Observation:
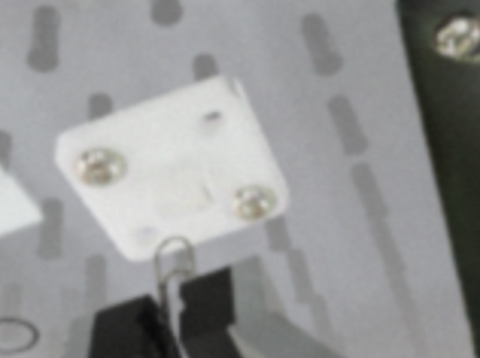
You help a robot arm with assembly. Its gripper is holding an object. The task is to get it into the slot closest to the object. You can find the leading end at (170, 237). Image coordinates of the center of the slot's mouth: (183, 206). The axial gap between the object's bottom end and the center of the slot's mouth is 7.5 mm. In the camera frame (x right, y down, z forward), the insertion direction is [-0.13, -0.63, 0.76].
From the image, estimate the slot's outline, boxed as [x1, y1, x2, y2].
[159, 195, 207, 216]

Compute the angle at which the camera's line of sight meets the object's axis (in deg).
52°

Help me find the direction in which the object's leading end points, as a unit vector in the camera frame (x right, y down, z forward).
[-0.16, -0.65, 0.75]

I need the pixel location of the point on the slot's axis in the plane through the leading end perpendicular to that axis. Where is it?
(187, 234)

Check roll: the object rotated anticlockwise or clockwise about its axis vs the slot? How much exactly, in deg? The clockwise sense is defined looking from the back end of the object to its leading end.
Can't tell exactly from this view: somewhere between 11° clockwise and 17° anticlockwise. A closer look or another angle would help.

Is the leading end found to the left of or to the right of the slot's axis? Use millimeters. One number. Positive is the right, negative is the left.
-3

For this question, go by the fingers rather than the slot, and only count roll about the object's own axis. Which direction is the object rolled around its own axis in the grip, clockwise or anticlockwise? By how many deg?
Hard to tell from this view: probably between 14° clockwise and 15° anticlockwise. A closer look or another angle would help.

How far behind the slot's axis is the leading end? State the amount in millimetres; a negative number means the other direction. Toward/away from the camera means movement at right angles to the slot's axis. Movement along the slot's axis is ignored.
0

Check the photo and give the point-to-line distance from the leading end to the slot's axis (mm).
3 mm
